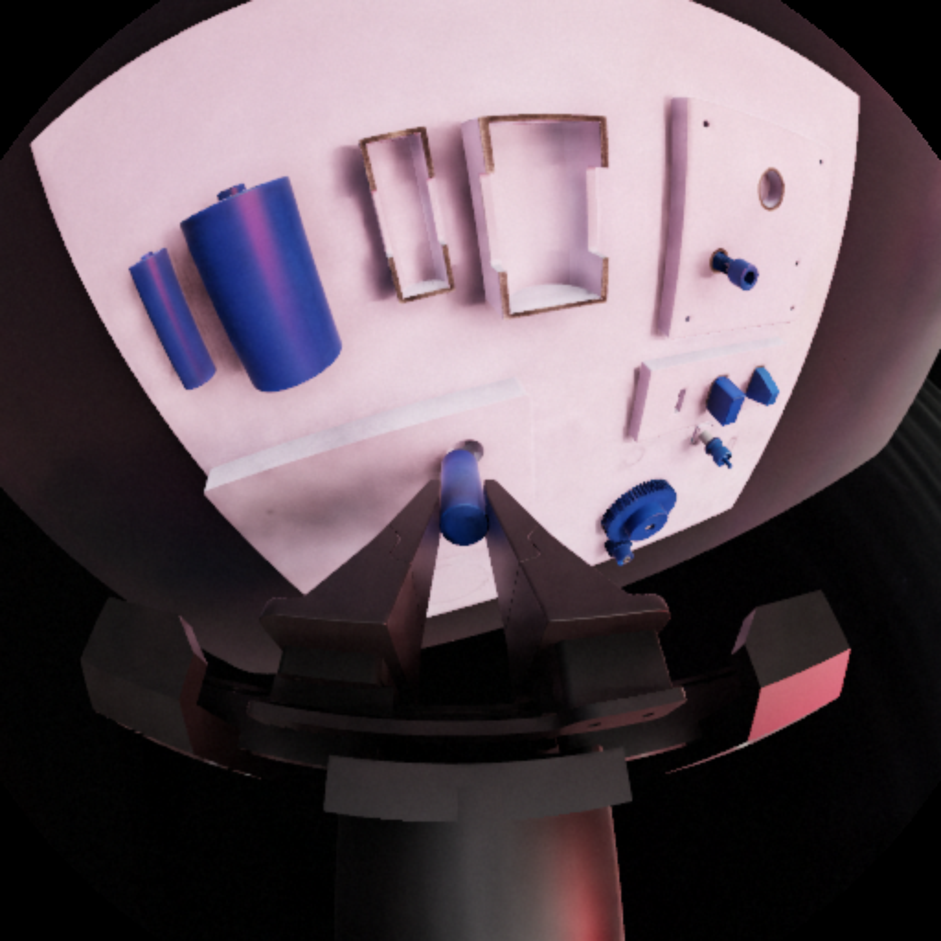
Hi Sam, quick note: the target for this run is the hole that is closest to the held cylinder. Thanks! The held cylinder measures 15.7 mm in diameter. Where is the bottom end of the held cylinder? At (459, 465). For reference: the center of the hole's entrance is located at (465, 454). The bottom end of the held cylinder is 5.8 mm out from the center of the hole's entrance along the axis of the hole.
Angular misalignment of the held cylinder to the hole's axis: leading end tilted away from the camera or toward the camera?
away
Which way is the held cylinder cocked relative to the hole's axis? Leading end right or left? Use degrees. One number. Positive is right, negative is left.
5
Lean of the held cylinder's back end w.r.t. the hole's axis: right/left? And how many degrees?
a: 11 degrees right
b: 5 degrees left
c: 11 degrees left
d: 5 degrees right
b
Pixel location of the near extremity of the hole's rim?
(461, 441)
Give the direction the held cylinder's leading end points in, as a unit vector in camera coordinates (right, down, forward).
[-0.06, -0.39, 0.92]
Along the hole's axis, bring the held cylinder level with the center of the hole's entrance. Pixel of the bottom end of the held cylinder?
(456, 456)
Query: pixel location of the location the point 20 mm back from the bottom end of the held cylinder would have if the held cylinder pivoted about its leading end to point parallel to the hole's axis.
(471, 501)
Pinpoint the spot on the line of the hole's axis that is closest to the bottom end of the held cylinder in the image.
(468, 463)
